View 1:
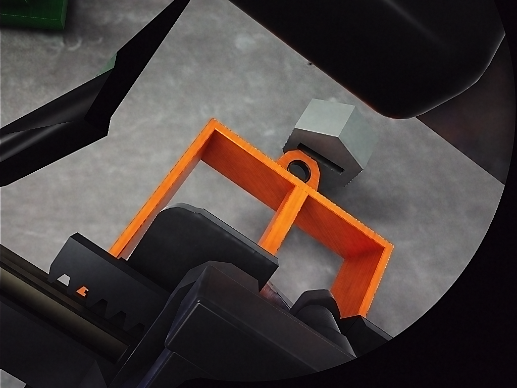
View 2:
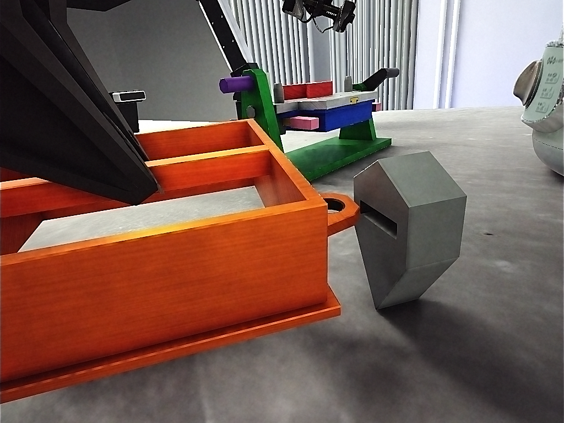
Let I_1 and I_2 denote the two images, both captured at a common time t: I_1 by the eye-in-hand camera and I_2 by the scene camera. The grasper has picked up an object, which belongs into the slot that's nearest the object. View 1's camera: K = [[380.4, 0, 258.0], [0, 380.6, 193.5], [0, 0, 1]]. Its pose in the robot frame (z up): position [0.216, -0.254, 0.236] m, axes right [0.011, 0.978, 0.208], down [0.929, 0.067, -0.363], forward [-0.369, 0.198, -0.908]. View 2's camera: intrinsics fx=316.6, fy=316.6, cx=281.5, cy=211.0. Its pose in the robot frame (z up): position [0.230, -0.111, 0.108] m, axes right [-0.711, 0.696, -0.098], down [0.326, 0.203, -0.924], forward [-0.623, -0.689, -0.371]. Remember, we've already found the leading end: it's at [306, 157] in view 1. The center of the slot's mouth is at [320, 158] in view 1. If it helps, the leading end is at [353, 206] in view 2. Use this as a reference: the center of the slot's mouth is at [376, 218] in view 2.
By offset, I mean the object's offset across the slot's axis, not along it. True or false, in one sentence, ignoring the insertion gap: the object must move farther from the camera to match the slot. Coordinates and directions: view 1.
True, it must move farther from the camera.
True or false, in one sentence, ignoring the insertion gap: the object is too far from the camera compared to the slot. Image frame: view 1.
False, it is not too far from the camera.
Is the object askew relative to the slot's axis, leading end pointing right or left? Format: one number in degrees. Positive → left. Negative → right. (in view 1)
0
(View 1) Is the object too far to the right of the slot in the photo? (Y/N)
N
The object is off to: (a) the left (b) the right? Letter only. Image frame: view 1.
a
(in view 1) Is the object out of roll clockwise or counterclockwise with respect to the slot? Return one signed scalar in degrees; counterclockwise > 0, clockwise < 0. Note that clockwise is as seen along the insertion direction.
-7
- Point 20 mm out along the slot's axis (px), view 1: [305, 185]
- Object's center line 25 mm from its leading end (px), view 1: [286, 191]
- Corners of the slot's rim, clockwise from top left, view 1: [300, 142], [345, 170], [340, 175], [296, 148]
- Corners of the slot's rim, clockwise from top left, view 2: [360, 199], [397, 223], [396, 240], [360, 213]
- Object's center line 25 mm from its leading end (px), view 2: [300, 216]
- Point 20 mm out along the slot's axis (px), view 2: [333, 226]
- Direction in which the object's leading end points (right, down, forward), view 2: [0.96, -0.18, 0.19]
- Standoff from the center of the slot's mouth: 7.1 mm
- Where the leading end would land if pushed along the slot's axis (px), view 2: [368, 203]
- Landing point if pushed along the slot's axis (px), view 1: [311, 148]
